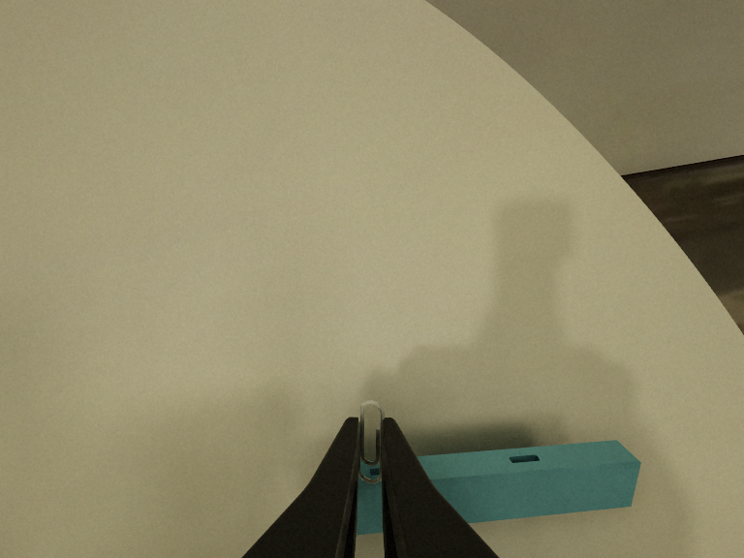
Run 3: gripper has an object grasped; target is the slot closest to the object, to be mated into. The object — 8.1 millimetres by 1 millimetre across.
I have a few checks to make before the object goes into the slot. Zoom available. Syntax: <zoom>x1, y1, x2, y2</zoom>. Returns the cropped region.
<zoom>290, 380, 430, 520</zoom>
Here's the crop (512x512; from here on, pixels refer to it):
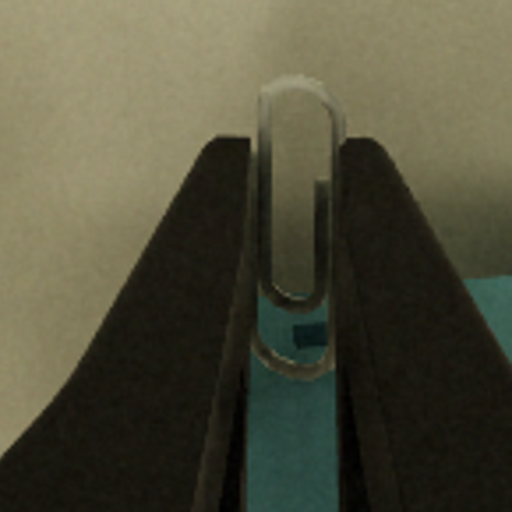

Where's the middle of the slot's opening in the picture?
(348, 332)

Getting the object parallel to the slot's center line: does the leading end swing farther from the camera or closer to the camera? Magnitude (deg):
5° closer

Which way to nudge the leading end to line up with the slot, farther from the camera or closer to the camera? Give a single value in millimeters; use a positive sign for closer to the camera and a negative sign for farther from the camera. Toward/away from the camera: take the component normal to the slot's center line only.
-6

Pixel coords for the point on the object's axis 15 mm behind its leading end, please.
(292, 228)

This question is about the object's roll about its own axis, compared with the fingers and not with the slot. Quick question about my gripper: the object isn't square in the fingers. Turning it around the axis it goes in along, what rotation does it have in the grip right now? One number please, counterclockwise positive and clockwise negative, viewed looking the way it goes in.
-18°

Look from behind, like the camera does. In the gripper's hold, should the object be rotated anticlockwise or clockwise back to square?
It should be rotated anticlockwise by 18 degrees.

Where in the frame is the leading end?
(291, 376)

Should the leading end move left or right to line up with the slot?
right

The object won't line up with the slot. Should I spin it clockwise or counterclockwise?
Spin it 24° counterclockwise.

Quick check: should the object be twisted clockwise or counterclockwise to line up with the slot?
counterclockwise

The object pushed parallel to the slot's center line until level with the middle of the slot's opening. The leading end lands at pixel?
(291, 388)
